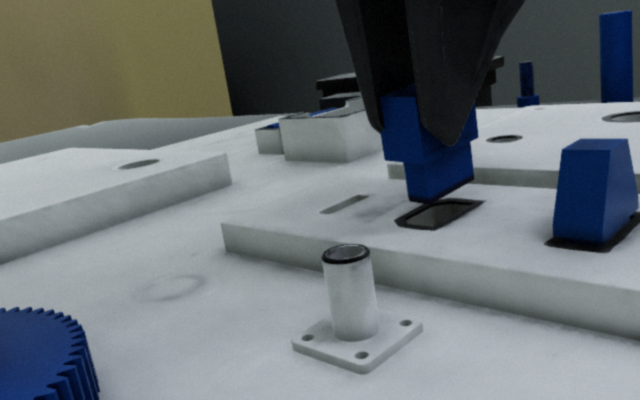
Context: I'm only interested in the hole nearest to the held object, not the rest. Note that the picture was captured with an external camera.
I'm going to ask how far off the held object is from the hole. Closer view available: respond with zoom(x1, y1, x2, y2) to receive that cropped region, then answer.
zoom(380, 100, 520, 240)
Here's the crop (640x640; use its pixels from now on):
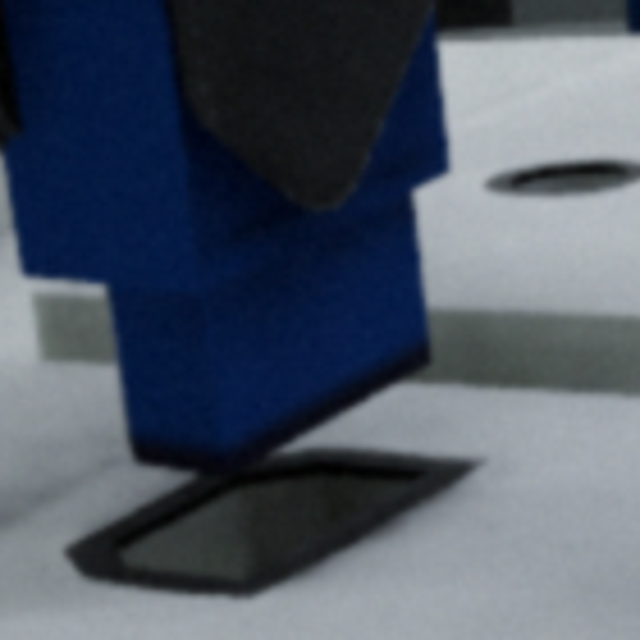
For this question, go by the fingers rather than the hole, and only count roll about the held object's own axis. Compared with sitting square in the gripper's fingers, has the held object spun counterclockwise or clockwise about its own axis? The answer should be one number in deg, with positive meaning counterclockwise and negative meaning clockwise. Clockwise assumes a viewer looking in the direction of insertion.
-8
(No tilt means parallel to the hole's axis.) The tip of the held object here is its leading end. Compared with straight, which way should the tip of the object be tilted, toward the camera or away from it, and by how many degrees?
Toward the camera, 4°
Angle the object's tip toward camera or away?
toward
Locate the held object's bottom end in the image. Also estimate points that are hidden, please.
(262, 408)
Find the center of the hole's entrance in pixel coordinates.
(256, 514)
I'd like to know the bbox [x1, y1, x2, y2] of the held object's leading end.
[127, 353, 420, 477]
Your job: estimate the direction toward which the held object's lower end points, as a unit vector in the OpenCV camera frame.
[0.18, 0.93, 0.32]
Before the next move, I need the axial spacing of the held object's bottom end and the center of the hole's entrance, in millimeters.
5.2
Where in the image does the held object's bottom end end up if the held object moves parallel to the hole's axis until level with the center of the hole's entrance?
(272, 503)
